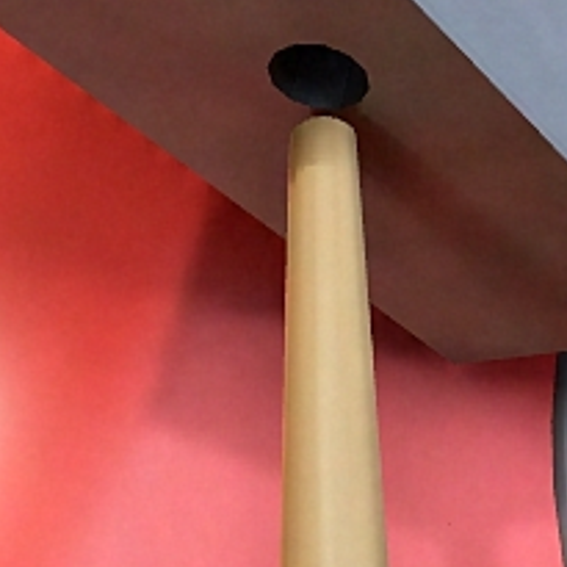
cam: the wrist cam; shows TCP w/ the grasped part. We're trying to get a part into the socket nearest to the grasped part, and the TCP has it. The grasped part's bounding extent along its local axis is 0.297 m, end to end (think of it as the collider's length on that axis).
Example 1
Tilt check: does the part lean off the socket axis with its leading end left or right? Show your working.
Leading end at [322, 131]
20 mm back along its center line: [331, 439]
If it were straight, that would be at [249, 433]
The difference has a component of 80.1 px right
At about 19.03 px/mm, that's 80.1 / 19.03 = 4.2 mm
Its rear end leans asin(4.2 / 20) = 12° that way, so its leading end points left
So: Left

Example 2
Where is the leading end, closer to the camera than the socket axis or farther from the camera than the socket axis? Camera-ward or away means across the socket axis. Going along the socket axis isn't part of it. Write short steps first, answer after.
Leading end at [322, 131], socket at [318, 77]
Gap along the axis ≈ 2.0 mm
Pushed straight in, it lands at [328, 107]
Its miss has a component of 25.8 px farther from the camera
Scale that way ≈ 9.37 px/mm
Offset = 25.8 / 9.37 = 2.8 mm
So: Farther

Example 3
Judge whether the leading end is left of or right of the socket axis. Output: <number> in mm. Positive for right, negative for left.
1.1

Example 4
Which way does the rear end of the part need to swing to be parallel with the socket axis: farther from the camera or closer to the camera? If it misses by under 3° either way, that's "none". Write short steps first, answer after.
If it were straight, the part would be seen about 56° from end-on
It's seen about 54° from end-on
Its rear end leans 56 - 54 = 2° closer to the camera, so its leading end points farther from the camera
So: none

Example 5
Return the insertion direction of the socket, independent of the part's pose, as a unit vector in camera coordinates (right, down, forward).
[0.22, -0.81, 0.54]

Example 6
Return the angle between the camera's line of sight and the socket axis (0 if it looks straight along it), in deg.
53

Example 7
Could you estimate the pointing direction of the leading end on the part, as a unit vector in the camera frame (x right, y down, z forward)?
[0.01, -0.82, 0.57]

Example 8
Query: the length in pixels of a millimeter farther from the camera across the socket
9.7
